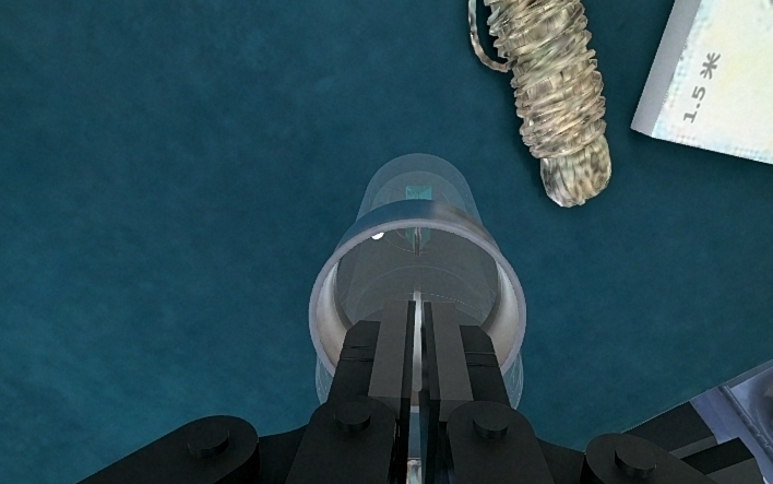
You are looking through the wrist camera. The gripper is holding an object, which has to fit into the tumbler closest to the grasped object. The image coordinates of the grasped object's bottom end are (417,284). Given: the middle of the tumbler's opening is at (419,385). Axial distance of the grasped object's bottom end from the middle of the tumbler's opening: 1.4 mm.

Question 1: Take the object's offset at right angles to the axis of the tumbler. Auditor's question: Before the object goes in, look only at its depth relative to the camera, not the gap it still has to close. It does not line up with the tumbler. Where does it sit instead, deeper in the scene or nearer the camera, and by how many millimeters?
Nearer the camera, 33.5 mm

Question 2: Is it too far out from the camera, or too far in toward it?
Too far in toward the camera, 33.5 mm.

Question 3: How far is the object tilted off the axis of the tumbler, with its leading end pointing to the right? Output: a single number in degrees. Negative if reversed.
0

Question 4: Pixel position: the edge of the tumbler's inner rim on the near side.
(418,302)

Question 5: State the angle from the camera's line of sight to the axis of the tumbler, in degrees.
35°

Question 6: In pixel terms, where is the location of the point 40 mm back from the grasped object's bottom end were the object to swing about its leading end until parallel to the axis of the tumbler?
(417,368)

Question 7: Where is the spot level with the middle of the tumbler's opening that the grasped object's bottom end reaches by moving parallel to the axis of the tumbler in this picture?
(417,282)
